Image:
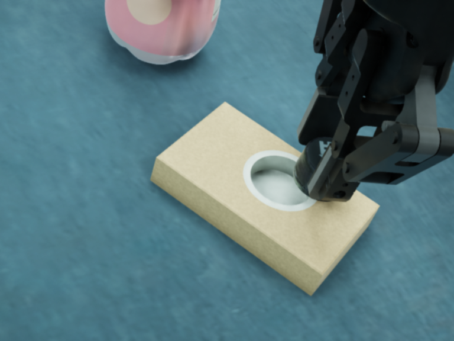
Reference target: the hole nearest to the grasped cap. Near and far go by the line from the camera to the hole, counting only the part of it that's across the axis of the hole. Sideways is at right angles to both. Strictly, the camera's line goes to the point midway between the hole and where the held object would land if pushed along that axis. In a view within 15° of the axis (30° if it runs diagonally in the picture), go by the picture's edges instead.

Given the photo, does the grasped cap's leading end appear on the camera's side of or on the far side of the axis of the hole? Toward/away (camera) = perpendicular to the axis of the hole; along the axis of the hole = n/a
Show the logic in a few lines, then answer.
Leading end at (319, 178), hole at (282, 179)
Gap along the axis ≈ 2.9 mm
Pushed straight in, it lands at (317, 182)
Its miss has a component of 12.4 px away from the camera
Scale that way ≈ 1.29 px/mm
Offset = 12.4 / 1.29 = 9.6 mm
Answer: Far side
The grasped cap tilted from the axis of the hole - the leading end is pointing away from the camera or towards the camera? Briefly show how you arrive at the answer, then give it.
If it were straight, the grasped cap would be seen about 47° from end-on
It's seen about 43° from end-on
Its upper end leans 47 - 43 = 4° towards the camera, so its leading end points away from the camera
Answer: Away
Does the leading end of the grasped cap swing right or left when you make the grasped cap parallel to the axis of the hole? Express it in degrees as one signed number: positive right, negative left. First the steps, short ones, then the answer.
Leading end at (319, 178)
10 mm back along its center line: (325, 167)
If it were straight, that would be at (325, 166)
The difference has a component of 0.7 px right
At about 1.9 px/mm, that's 0.7 / 1.9 = 0.4 mm
Its upper end leans asin(0.4 / 10) = 2° that way, so its leading end points left
Answer: 2
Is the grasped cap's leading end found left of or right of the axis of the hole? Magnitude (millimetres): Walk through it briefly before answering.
Leading end at (319, 178), hole at (282, 179)
Gap along the axis ≈ 2.9 mm
Pushed straight in, it lands at (317, 182)
Its miss has a component of 33.7 px right
Scale that way ≈ 1.87 px/mm
Offset = 33.7 / 1.87 = 18.0 mm
Answer: Right, 18.0 mm
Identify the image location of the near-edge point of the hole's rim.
(271, 201)
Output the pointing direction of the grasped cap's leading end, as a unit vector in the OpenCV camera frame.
[-0.25, 0.60, 0.76]
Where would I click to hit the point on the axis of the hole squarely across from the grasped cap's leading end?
(283, 176)
